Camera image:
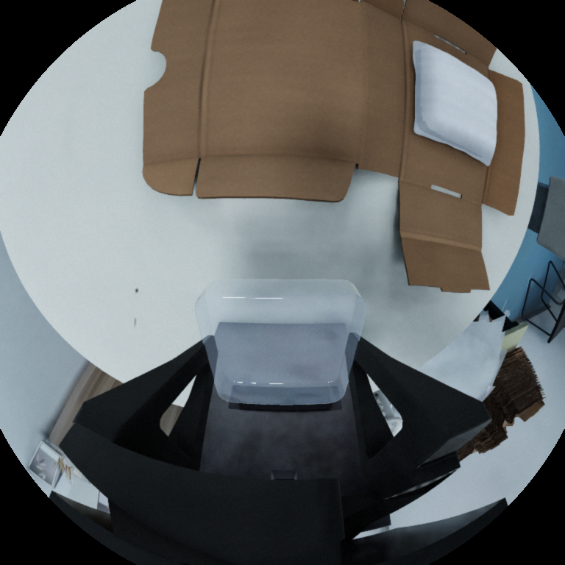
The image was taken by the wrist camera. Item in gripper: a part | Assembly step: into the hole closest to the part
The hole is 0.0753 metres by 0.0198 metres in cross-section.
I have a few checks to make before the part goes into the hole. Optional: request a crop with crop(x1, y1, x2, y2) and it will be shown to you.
crop(150, 260, 370, 480)
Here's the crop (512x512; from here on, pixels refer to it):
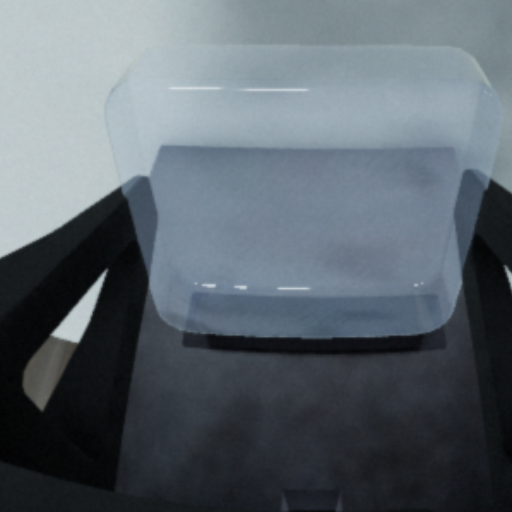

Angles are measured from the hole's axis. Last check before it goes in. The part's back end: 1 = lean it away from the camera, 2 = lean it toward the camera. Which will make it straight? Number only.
2

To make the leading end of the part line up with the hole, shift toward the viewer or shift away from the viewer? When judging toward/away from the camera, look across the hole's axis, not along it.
away

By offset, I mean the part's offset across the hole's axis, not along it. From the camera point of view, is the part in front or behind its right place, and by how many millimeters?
In front, 5.7 mm

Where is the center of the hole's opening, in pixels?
(314,324)

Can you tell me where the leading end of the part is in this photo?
(304,313)

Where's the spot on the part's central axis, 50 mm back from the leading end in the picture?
(303,162)

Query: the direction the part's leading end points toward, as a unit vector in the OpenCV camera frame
[0.00, 0.91, 0.41]

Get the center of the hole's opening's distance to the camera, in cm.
15.4 cm

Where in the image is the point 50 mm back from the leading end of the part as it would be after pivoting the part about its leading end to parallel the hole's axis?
(301,180)

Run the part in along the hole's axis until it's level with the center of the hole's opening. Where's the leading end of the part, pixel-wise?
(305,341)

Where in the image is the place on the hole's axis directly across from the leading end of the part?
(314,295)
